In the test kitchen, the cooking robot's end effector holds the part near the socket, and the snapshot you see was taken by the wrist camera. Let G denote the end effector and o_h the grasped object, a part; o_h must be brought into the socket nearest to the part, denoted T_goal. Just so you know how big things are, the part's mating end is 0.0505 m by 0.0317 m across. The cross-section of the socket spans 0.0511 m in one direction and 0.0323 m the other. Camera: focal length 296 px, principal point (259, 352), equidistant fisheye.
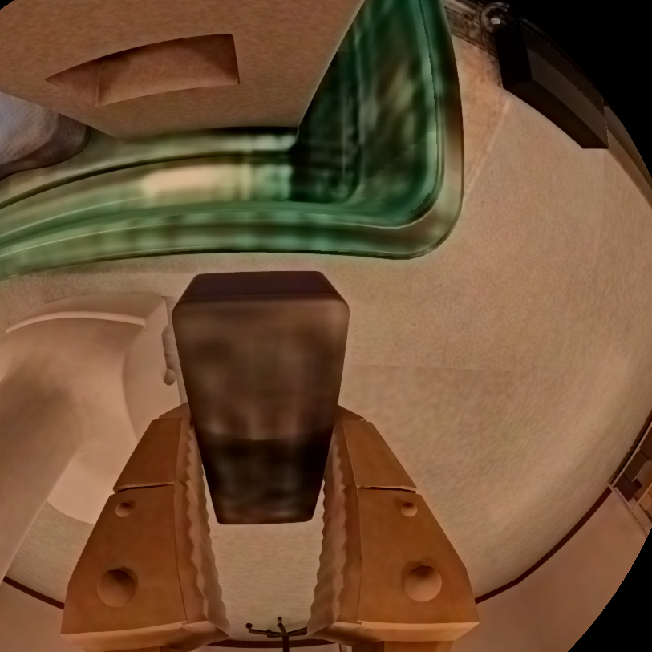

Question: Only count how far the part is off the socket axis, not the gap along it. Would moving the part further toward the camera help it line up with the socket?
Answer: Yes

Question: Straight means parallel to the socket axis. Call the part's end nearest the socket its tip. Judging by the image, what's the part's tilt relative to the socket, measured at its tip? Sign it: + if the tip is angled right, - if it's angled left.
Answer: -2°

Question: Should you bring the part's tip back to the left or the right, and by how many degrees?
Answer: The right, 2°

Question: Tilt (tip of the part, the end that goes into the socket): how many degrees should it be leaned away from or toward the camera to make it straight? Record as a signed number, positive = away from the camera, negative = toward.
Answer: 4°

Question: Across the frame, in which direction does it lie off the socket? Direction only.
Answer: right

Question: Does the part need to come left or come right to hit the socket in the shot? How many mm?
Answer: Left, 32.6 mm

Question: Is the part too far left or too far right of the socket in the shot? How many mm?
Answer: Right, 32.6 mm
